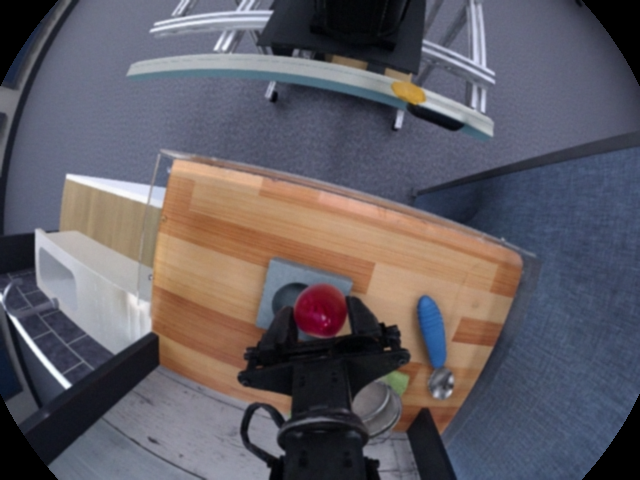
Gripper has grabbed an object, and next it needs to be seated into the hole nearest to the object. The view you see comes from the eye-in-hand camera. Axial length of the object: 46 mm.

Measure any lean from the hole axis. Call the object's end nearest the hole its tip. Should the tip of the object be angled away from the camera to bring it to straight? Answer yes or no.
no
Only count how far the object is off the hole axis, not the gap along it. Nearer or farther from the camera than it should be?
nearer
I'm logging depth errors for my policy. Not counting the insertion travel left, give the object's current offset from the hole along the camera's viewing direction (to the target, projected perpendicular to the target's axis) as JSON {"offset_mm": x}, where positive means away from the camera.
{"offset_mm": -6.7}
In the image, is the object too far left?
No
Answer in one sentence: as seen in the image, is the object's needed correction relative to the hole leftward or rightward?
Its needed correction is leftward.
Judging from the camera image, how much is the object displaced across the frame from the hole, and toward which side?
20.0 mm toward the right
